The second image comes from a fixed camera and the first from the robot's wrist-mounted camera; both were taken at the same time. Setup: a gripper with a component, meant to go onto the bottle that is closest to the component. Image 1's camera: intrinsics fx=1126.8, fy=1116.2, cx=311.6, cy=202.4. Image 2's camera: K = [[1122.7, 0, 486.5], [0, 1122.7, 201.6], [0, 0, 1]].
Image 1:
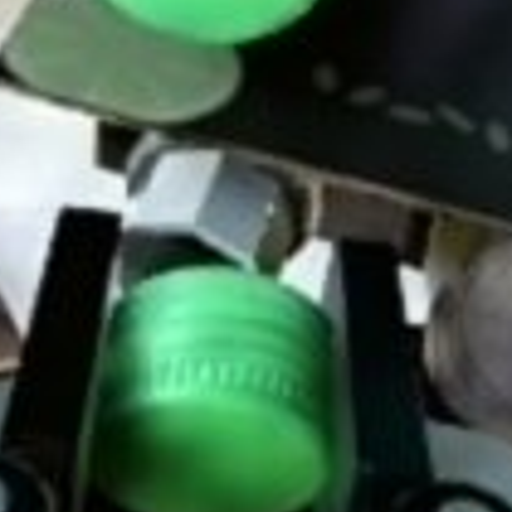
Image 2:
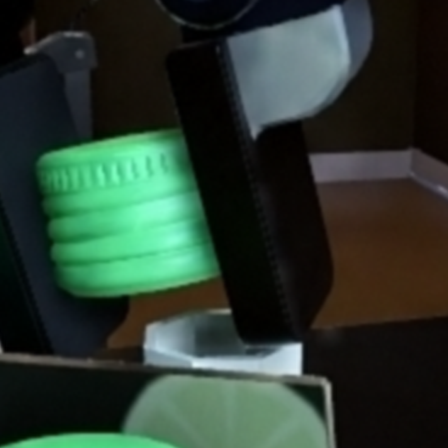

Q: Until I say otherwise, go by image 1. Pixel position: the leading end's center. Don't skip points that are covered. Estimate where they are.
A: (219, 335)
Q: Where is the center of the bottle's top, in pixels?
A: (184, 285)
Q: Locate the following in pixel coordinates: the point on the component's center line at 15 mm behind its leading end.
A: (211, 452)
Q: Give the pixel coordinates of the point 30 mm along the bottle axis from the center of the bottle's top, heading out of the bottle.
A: (96, 494)
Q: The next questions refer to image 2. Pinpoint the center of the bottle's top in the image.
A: (222, 334)
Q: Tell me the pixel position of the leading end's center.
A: (167, 273)
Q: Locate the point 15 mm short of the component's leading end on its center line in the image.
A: (144, 155)
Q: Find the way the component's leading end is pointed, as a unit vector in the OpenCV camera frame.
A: [0.15, 0.98, 0.14]
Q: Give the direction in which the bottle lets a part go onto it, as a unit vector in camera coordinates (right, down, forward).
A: [-0.06, 0.97, 0.23]
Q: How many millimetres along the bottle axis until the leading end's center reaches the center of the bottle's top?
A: 8.4 mm
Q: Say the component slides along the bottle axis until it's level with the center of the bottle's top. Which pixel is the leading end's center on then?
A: (167, 336)
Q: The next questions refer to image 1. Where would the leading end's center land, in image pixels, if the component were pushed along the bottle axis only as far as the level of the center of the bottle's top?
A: (238, 283)
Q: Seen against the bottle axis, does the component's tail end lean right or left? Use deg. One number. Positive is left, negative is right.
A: -13
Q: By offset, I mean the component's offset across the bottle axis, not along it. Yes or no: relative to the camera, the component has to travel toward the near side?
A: No
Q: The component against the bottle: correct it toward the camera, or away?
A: away
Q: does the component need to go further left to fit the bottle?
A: yes
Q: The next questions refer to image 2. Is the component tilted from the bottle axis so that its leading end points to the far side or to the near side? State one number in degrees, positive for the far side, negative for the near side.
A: -8
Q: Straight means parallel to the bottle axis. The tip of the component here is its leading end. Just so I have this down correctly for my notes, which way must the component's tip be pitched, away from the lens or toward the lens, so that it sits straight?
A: Away
